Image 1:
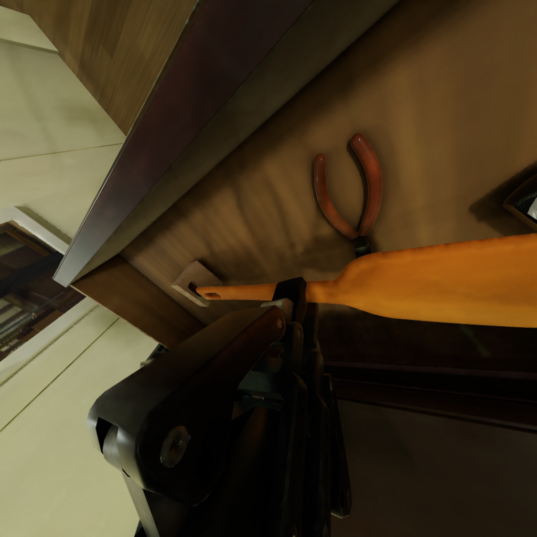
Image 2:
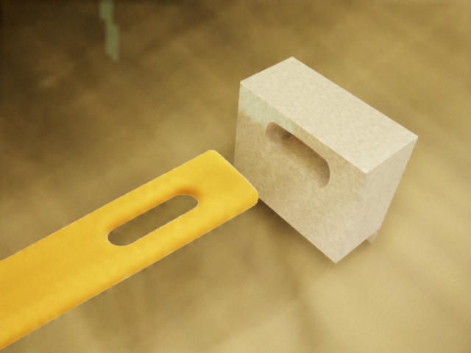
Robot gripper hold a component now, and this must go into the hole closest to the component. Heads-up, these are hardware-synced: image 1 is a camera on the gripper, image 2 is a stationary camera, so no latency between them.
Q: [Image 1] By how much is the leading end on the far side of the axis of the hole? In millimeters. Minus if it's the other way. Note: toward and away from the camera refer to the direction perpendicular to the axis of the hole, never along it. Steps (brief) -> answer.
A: Image 1: leading end at (202, 293), hole at (197, 289)
Image 2: leading end at (236, 173), hole at (296, 153)
Let g be the gap along the axis, d the offset away from image 1's camera, and s the offset downward in image 1
s ≈ 6.1 mm
In image 1 it looks 5.9 mm out along the axis: 0.4 g + 0.91 d - 0.03 s = 5.9
In image 2 it looks 17.2 mm out along the axis: 0.8 g + 0.56 d - 0.2 s = 17.2
Solving: g = 26.5 mm, d = -5.0 mm
So: -5.0
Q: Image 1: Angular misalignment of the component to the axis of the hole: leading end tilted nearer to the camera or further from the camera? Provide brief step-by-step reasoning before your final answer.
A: If it were straight, the component would be seen about 25° from end-on
It's seen about 29° from end-on
Its back end leans 29 - 25 = 4° further from the camera, so its leading end points nearer to the camera
So: nearer
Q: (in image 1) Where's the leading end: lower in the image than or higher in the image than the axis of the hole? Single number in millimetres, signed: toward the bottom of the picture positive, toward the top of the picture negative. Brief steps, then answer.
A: Leading end at (202, 293), hole at (197, 289)
Gap along the axis ≈ 26.4 mm
Pushed straight in, it lands at (193, 293)
Its miss has a component of 4.3 px toward the bottom of the picture
Scale that way ≈ 0.71 px/mm
Offset = 4.3 / 0.71 = 6.1 mm
So: 6.1
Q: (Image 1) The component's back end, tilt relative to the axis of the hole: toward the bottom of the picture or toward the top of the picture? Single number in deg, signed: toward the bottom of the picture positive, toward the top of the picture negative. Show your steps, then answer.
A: Leading end at (202, 293)
50 mm back along its center line: (225, 293)
If it were straight, that would be at (222, 293)
The difference has a component of 1.0 px toward the bottom of the picture
At about 0.91 px/mm, that's 1.0 / 0.91 = 1.1 mm
Its back end leans asin(1.1 / 50) = 1° that way, so its leading end points toward the top of the picture
So: 1
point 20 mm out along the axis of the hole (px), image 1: (203, 288)
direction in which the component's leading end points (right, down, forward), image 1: [-0.77, 0.09, 0.64]
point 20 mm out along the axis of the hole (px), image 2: (250, 181)
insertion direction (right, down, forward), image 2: [0.75, -0.45, 0.49]
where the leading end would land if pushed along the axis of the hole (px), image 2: (300, 135)
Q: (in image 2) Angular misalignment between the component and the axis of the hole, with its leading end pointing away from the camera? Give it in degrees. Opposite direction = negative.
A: -3
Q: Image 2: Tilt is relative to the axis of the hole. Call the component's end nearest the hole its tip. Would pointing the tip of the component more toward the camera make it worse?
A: Yes
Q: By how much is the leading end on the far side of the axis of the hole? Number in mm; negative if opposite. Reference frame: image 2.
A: -6.7
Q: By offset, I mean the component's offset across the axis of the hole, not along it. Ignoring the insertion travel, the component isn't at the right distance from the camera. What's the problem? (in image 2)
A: It's too close to the camera.
